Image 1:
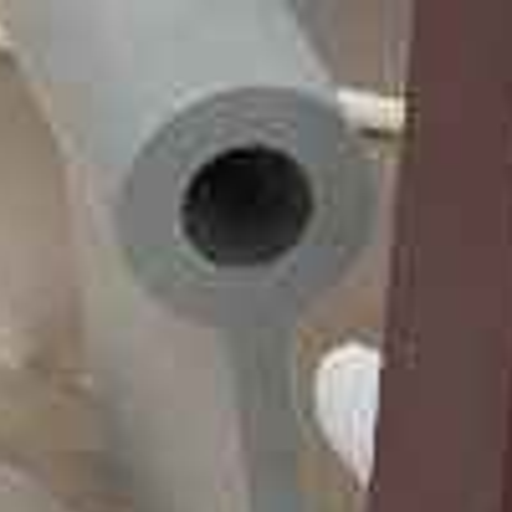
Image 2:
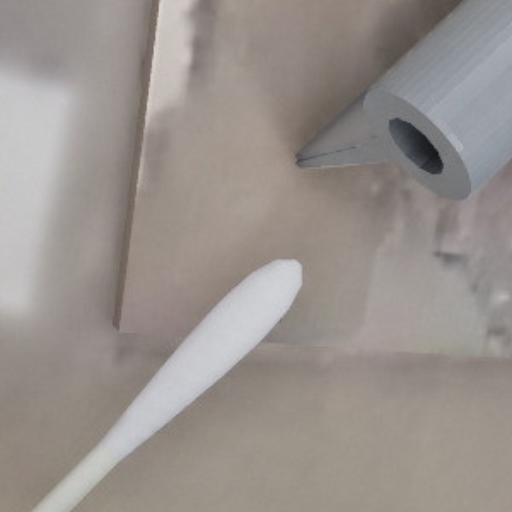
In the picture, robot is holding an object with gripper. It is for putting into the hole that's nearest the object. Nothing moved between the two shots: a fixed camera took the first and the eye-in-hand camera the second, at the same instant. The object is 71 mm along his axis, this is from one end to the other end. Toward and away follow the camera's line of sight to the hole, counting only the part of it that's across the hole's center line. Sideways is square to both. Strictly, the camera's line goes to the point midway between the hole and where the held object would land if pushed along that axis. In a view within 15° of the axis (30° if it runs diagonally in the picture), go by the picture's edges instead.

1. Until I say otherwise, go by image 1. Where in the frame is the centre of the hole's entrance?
x=247, y=207
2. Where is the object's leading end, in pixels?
x=342, y=368
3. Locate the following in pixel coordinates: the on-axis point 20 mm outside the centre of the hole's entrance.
x=348, y=391
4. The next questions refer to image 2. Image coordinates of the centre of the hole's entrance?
x=415, y=146
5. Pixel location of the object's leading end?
x=297, y=263
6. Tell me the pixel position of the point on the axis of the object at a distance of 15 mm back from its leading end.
x=174, y=387
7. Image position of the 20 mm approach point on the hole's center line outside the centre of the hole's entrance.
x=244, y=305
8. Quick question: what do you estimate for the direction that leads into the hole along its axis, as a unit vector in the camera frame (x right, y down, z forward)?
[0.73, -0.67, 0.08]
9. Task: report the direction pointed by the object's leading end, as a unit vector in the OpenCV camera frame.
[0.70, -0.69, 0.15]
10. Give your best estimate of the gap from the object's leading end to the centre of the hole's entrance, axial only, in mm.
13.9 mm
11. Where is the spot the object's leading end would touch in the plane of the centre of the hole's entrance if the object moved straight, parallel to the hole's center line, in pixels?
x=412, y=156
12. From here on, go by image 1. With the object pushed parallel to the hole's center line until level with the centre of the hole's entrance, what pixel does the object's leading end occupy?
x=273, y=241
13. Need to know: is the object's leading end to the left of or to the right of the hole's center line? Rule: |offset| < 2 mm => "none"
none
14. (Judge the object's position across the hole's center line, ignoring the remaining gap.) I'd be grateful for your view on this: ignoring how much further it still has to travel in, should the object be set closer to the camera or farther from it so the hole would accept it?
closer
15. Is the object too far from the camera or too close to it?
Too far from the camera, by 2.2 mm.
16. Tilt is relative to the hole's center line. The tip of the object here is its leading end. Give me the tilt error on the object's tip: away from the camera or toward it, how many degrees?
Away from the camera, 4°
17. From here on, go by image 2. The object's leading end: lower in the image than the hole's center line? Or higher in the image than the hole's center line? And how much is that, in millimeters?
Lower, 0.5 mm
